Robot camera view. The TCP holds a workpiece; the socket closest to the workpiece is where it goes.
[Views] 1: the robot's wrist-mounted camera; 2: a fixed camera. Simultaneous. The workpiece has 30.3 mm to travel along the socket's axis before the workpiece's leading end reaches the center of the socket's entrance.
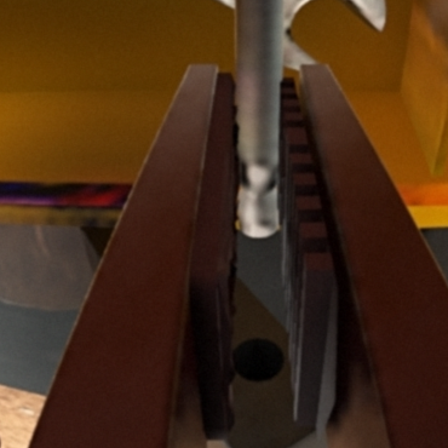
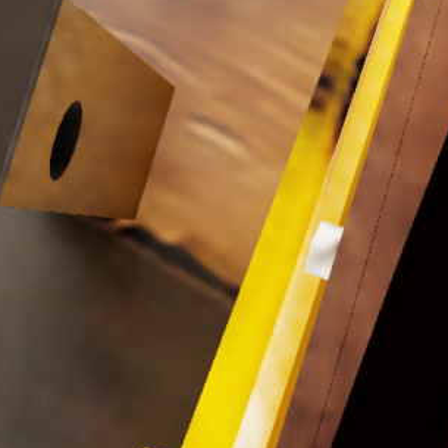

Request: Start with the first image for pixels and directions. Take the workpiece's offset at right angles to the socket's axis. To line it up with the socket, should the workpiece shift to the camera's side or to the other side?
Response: the camera's side

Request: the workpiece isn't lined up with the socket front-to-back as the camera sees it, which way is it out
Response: back, away from the camera

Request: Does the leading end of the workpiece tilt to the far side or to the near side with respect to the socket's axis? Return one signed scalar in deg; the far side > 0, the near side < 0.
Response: -3

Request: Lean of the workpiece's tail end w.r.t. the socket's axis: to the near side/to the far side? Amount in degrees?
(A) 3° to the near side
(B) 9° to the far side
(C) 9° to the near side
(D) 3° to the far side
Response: D
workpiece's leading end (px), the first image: (258, 226)
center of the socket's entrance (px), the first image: (257, 359)
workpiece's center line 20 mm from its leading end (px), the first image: (259, 113)
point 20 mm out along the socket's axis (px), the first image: (258, 292)
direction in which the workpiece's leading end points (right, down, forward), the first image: [-0.01, 0.85, 0.52]
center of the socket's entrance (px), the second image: (66, 140)
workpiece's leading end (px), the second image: (310, 244)
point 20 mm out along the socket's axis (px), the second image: (227, 191)
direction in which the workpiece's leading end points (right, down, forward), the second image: [-0.91, -0.31, 0.28]
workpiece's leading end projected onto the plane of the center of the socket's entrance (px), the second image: (67, 165)
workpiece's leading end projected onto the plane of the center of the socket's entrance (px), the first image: (258, 338)
